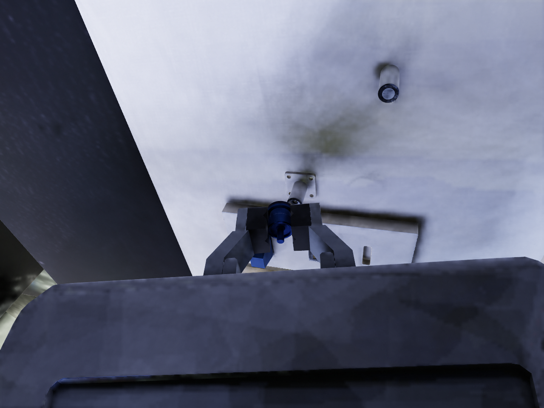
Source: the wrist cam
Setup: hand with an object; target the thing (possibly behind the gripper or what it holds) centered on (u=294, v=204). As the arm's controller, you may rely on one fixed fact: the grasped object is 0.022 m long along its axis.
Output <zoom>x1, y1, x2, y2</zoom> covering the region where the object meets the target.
<zoom>240, 160, 340, 260</zoom>
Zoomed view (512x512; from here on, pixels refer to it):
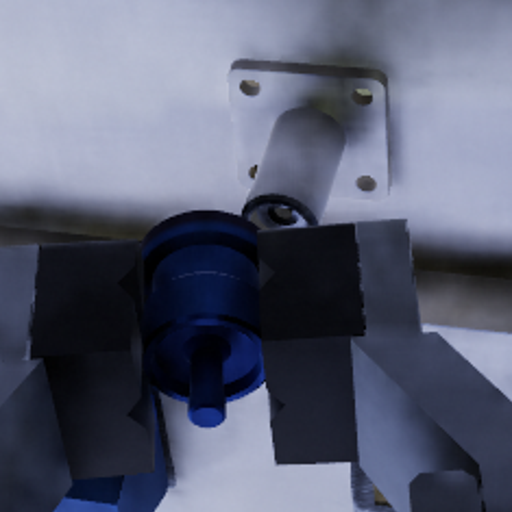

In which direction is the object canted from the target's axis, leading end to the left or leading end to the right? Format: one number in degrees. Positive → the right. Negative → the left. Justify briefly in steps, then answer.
Leading end at (205, 257)
20 mm back along its center line: (207, 403)
If it were straight, that would be at (153, 399)
The difference has a component of 51.7 px to the right
At about 10.54 px/mm, that's 51.7 / 10.54 = 4.9 mm
Its rear end leans asin(4.9 / 20) = 14° that way, so its leading end points to the left
=> -14

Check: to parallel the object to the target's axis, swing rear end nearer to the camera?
no

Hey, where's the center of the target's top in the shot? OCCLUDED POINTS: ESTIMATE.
(278, 227)

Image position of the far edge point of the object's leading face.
(191, 304)

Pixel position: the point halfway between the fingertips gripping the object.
(204, 269)

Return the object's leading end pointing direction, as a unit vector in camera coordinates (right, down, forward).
[0.01, -0.68, 0.73]

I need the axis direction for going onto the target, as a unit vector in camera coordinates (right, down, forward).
[0.26, -0.66, 0.70]

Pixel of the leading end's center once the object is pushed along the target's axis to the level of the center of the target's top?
(221, 216)
